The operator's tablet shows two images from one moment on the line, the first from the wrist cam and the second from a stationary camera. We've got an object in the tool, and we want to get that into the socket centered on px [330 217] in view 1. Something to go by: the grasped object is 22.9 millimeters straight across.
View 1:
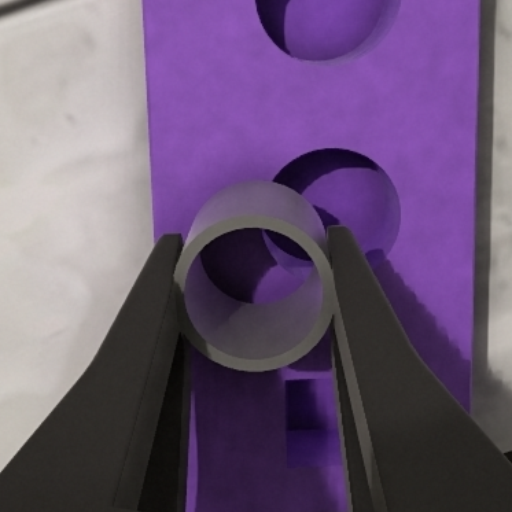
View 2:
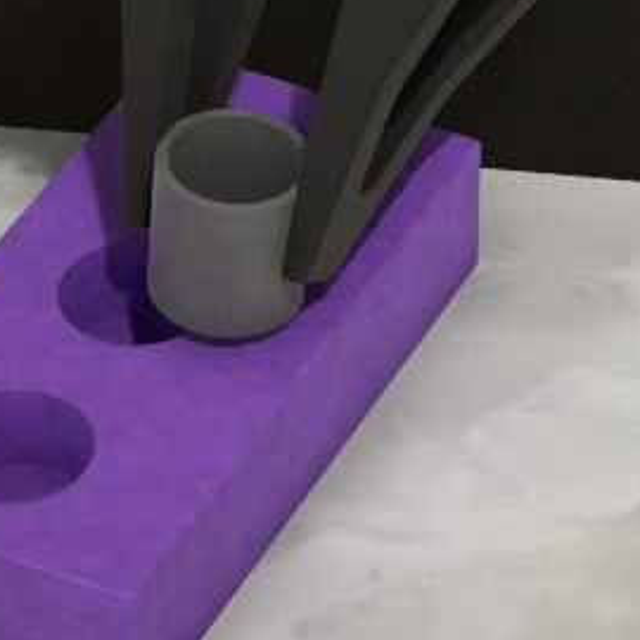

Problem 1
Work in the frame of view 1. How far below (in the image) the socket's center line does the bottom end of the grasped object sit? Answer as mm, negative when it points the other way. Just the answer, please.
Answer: +4.4
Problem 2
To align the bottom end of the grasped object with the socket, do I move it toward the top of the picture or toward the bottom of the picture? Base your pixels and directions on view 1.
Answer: up
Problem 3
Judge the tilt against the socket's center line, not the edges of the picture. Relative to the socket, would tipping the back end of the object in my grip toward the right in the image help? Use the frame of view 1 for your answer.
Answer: Yes
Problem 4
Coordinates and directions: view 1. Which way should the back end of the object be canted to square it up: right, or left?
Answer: It should be canted right.
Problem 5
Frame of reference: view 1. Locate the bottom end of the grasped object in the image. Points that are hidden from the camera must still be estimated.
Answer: (257, 248)
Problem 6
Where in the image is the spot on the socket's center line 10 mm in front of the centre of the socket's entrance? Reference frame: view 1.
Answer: (339, 231)
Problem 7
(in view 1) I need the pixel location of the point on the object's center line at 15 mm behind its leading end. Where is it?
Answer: (254, 275)
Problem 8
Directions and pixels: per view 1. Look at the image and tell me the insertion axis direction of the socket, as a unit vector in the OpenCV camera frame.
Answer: [-0.02, -0.20, 0.98]
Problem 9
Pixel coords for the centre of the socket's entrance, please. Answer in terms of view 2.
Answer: (137, 292)
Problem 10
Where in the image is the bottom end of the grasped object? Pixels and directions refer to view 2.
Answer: (225, 284)
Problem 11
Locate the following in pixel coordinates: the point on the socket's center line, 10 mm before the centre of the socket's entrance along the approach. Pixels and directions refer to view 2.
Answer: (135, 240)
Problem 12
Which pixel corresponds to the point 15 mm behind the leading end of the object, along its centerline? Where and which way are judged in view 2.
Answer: (231, 207)
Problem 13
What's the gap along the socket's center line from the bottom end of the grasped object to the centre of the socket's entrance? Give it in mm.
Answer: 3.2 mm
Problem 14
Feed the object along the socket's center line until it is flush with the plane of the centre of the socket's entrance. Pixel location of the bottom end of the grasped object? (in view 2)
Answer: (226, 301)
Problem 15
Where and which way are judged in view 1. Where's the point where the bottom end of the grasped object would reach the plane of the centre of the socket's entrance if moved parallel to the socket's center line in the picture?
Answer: (256, 243)
